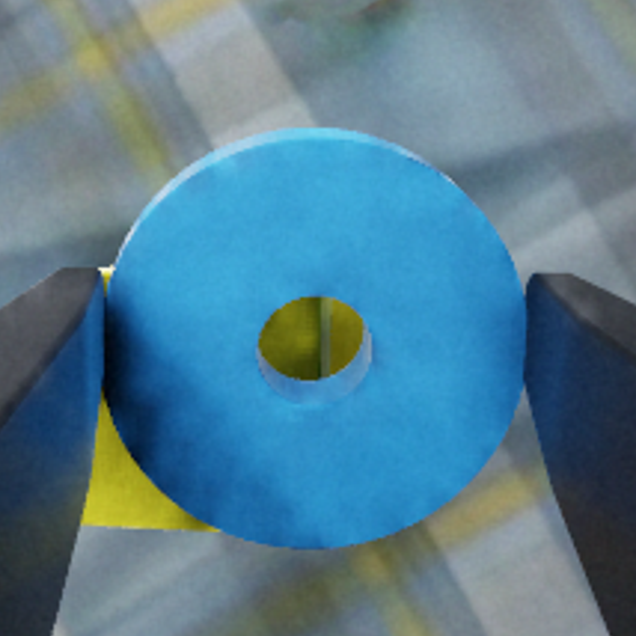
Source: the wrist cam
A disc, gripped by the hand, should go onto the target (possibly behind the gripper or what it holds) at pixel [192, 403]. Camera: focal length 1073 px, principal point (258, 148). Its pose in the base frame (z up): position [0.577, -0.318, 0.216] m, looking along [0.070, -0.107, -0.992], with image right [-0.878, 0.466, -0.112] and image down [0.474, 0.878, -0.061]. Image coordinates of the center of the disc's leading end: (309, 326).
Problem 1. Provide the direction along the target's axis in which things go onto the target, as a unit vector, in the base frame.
[0.00, 0.00, -1.00]
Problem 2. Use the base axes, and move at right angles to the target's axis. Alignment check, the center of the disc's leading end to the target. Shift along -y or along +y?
+y
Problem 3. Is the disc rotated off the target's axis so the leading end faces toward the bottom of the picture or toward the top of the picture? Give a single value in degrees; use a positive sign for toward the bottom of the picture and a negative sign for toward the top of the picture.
-14
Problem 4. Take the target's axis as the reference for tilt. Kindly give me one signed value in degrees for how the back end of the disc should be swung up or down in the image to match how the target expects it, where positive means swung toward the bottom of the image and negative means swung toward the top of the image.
-14°
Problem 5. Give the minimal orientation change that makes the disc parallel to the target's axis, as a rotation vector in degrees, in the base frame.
[16, 1, 0]
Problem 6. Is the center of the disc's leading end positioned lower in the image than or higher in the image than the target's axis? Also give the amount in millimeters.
higher, 10.0 mm
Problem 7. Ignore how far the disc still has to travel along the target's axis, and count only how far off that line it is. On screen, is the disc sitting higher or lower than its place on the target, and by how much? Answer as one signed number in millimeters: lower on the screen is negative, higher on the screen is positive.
+10.0 mm
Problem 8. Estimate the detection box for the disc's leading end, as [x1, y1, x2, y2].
[105, 127, 509, 513]
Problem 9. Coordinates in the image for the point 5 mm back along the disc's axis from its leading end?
(313, 343)
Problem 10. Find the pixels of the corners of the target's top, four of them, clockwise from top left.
(72, 270), (325, 280), (318, 542), (61, 525)
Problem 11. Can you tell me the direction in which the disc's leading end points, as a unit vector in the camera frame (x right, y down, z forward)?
[-0.03, -0.18, 0.98]
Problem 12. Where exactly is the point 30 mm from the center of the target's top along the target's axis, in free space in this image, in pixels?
(134, 461)
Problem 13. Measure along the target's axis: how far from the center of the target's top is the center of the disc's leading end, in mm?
Unclear from nearly end-on: about 0 to 12 mm. A look from the side would help.
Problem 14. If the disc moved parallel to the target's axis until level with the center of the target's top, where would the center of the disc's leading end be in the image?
(314, 319)
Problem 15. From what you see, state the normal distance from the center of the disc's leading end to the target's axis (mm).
17.4 mm
